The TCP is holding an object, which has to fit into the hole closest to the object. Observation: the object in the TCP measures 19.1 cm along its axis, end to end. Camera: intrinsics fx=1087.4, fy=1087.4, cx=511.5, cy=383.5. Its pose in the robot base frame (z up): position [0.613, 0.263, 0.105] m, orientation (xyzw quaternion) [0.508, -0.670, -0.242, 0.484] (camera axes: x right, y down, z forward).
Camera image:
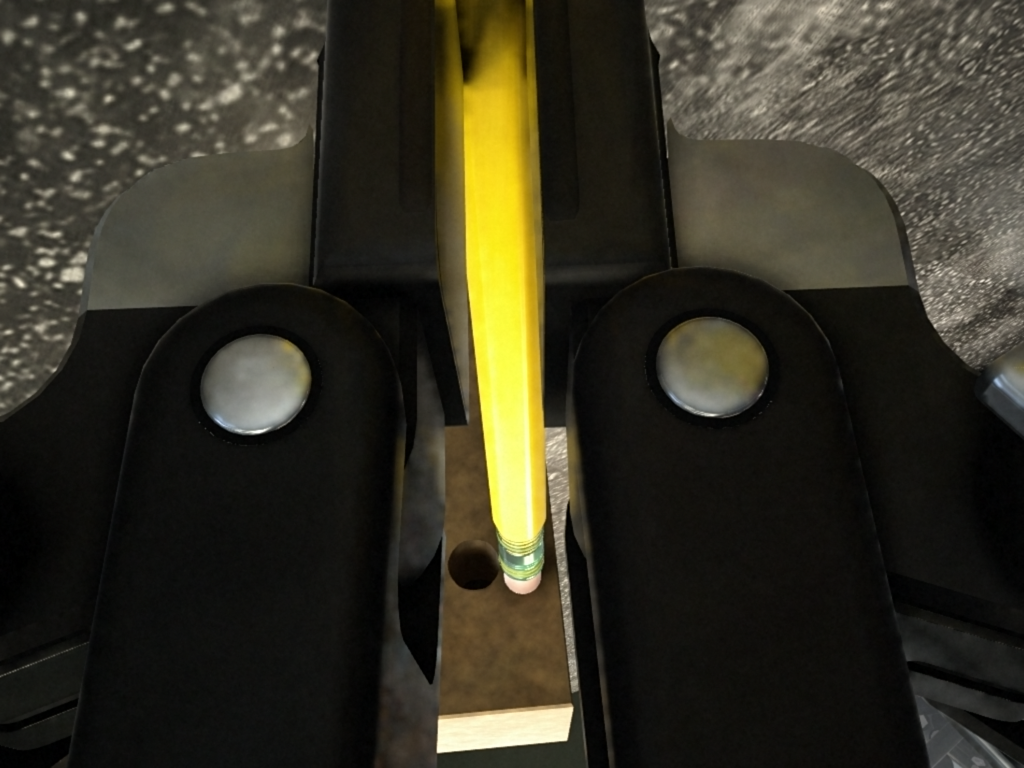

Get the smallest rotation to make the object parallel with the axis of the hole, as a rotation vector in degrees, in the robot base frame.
[0, -5, 1]
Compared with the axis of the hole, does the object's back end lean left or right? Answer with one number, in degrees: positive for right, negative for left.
0
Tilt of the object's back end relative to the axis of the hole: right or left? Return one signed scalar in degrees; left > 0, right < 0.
0
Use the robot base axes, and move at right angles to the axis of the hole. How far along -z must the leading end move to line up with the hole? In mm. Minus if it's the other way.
+6
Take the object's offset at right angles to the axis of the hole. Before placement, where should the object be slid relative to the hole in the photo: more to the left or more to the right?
It should be slid more to the left.
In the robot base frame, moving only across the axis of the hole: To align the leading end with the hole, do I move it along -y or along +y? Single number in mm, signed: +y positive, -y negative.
+7
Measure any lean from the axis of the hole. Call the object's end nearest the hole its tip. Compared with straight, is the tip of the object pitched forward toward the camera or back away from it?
The tip is pitched forward toward the camera.
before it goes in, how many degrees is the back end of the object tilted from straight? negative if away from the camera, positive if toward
-5°
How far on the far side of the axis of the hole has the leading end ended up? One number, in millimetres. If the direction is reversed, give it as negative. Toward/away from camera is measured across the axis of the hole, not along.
-4
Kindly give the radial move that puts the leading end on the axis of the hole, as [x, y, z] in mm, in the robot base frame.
[0.0, 6.6, -6.0]
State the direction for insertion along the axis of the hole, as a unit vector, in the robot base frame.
[-1.00, 0.00, 0.00]
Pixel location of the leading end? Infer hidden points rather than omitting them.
[522, 577]
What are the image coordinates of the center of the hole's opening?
[473, 564]
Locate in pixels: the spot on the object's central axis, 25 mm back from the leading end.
[519, 516]
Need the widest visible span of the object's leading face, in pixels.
36
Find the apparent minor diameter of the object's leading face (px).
34
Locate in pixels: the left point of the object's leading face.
[504, 579]
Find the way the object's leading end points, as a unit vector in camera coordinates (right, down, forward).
[0.03, 0.52, 0.85]
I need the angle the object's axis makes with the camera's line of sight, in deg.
21
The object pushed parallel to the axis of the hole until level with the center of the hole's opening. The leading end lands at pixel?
[522, 580]
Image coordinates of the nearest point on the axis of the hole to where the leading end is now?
[473, 562]
